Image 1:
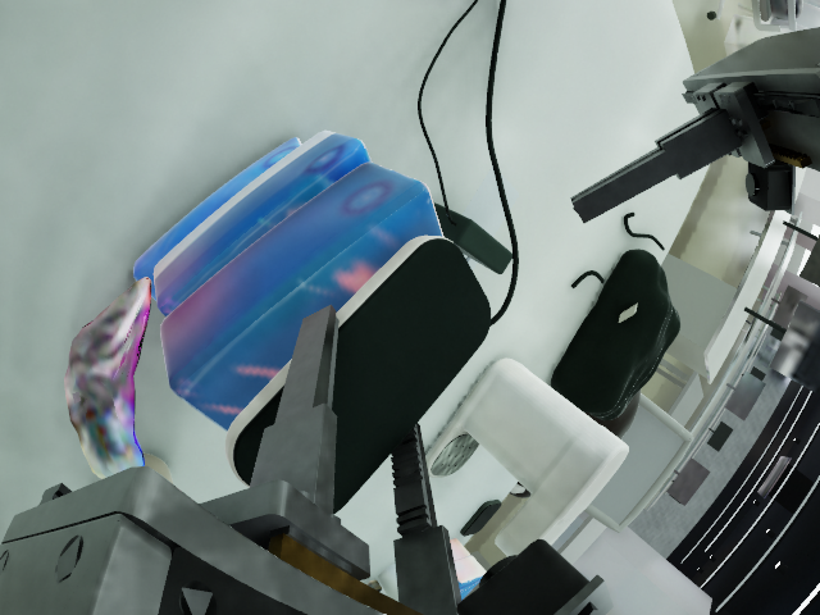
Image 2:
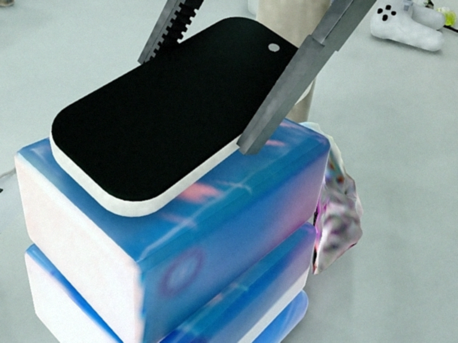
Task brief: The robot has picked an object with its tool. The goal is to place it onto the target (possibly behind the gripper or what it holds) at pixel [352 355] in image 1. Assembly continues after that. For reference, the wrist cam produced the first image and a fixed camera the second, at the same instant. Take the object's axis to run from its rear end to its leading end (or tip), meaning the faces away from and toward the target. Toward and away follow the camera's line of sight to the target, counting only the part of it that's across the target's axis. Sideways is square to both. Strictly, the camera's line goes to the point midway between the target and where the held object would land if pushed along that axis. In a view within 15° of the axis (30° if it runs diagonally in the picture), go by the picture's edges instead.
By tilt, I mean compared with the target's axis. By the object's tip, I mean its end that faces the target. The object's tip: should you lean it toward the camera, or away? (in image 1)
toward

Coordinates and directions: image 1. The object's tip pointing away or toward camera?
away

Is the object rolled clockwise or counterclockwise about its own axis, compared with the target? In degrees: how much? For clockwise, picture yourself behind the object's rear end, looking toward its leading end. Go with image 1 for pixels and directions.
0.3° counterclockwise

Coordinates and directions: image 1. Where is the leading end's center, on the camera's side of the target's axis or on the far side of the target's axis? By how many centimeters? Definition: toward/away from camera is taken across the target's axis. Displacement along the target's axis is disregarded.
0.8 cm to the camera's side

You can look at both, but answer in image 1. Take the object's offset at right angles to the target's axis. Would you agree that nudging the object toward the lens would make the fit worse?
Yes

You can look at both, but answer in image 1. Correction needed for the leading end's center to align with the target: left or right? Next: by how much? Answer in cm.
0.1 cm right

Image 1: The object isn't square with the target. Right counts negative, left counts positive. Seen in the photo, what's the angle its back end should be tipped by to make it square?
11.7°

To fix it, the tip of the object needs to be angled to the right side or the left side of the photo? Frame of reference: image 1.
It needs to be angled to the right side.
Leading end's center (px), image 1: (364, 373)
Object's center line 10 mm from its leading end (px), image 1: (376, 380)
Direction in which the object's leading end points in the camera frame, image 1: [-0.59, -0.16, 0.79]
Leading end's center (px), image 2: (193, 112)
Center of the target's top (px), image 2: (178, 144)
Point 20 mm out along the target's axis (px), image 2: (179, 108)
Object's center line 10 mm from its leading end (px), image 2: (195, 97)
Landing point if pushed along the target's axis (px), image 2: (191, 149)
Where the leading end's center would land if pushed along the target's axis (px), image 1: (342, 348)
